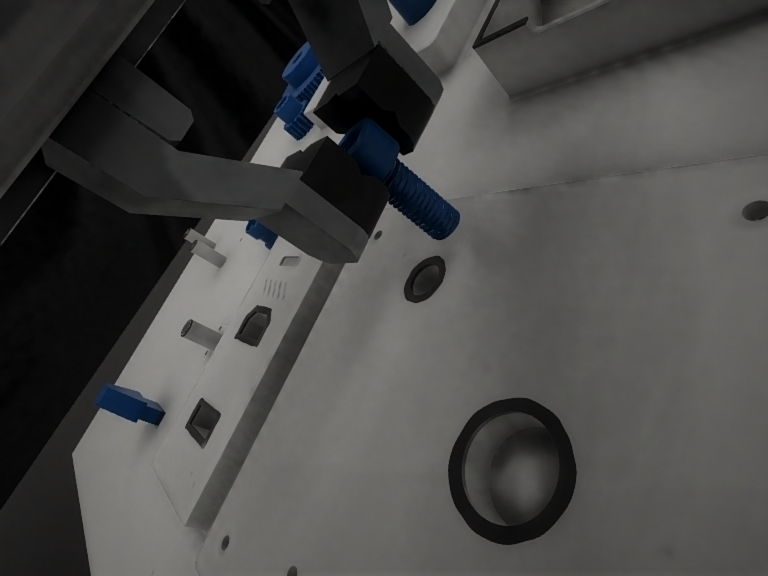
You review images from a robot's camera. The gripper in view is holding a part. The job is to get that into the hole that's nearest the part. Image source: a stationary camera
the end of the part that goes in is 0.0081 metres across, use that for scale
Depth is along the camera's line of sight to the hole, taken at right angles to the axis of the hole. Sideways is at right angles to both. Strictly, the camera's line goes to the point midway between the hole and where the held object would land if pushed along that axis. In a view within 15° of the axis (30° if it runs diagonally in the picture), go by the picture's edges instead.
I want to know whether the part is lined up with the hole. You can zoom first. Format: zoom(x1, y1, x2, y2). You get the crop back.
zoom(350, 130, 600, 380)
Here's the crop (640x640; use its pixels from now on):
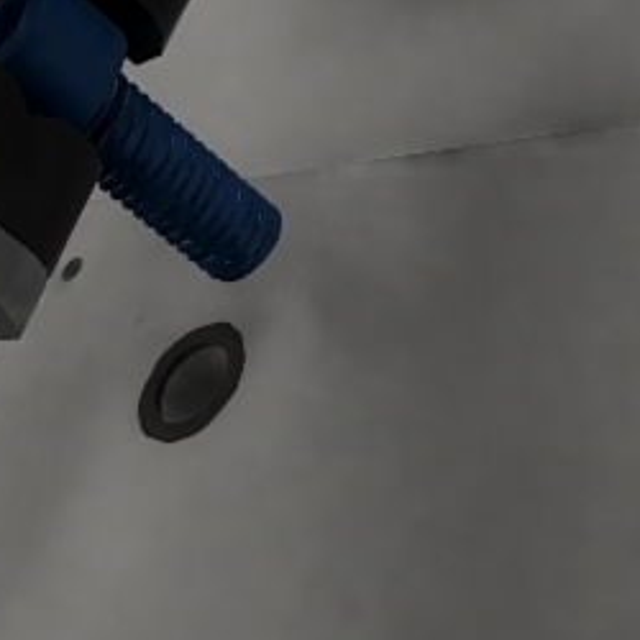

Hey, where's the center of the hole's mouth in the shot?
[190, 382]

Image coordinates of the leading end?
[246, 245]

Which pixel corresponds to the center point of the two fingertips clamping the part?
[102, 138]

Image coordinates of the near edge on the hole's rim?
[211, 402]

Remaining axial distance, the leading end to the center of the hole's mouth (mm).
7.6 mm

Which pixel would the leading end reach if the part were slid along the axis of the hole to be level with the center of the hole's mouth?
[298, 292]

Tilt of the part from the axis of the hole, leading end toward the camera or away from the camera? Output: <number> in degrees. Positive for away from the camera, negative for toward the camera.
-5

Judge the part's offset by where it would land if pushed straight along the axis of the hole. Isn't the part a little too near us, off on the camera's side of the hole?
Yes

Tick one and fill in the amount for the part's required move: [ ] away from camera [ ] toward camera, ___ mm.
Away from camera, 3.6 mm
